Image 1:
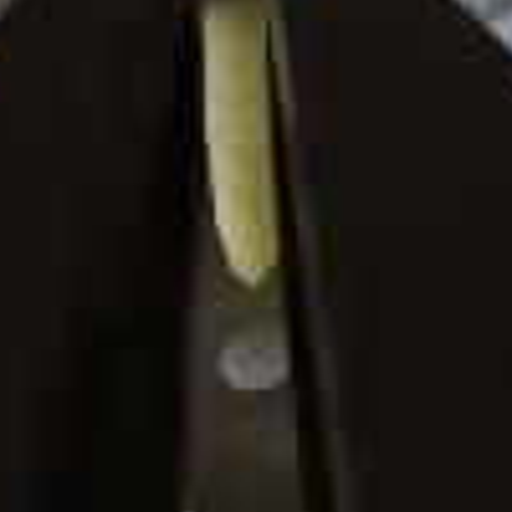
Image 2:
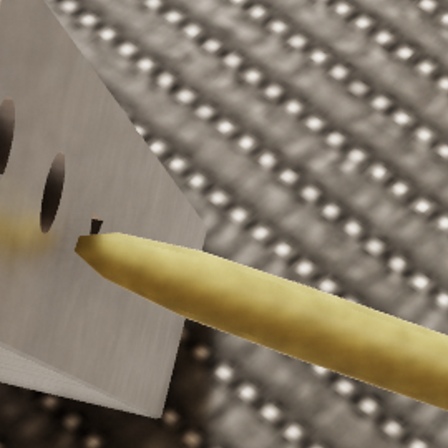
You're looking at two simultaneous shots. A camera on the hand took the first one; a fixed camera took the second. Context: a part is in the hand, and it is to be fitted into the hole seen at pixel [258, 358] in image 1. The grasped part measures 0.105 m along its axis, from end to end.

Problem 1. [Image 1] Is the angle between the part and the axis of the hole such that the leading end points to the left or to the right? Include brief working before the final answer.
Leading end at (254, 278)
30 mm back along its center line: (241, 77)
If it were straight, that would be at (252, 166)
The difference has a component of 11.0 px to the left
At about 13.1 px/mm, that's 11.0 / 13.1 = 0.8 mm
Its rear end leans asin(0.8 / 30) = 2° that way, so its leading end points to the right
Final answer: right
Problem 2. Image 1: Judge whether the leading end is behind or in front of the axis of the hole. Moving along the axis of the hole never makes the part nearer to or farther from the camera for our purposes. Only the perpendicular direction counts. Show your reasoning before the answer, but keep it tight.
Image 1: leading end at (254, 278), hole at (258, 358)
Image 2: leading end at (76, 243), hole at (52, 192)
Let g be the gap along the axis, d the offset away from image 1's camera, and s the offset to the right in image 1
s ≈ -0.3 mm
In image 1 it looks 7.6 mm out along the axis: 0.24 g + 0.97 d = 7.6
In image 2 it looks 2.9 mm out along the axis: 0.97 g + 0.22 d - 0.15 s = 2.9
Solving: g = 1.2 mm, d = 7.5 mm
Final answer: behind
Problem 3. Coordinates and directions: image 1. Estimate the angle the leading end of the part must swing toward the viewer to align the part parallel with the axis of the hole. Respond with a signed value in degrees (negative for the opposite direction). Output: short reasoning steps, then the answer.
Leading end at (254, 278)
30 mm back along its center line: (241, 77)
If it were straight, that would be at (252, 166)
The difference has a component of 94.6 px away from the viewer
At about 11.81 px/mm, that's 94.6 / 11.81 = 8.0 mm
Its rear end leans asin(8.0 / 30) = 15° that way, so its leading end points toward the viewer
Final answer: -15
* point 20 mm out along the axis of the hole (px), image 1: (258, 300)
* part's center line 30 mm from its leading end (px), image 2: (395, 355)
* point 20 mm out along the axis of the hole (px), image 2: (284, 242)
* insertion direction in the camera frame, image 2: [-0.97, -0.21, 0.14]
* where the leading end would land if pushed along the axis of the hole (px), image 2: (62, 240)
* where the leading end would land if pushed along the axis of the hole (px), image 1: (254, 282)
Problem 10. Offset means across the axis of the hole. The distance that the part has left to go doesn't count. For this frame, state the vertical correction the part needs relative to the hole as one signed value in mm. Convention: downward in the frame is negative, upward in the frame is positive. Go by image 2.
+3.8 mm
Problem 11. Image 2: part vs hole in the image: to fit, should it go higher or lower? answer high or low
high
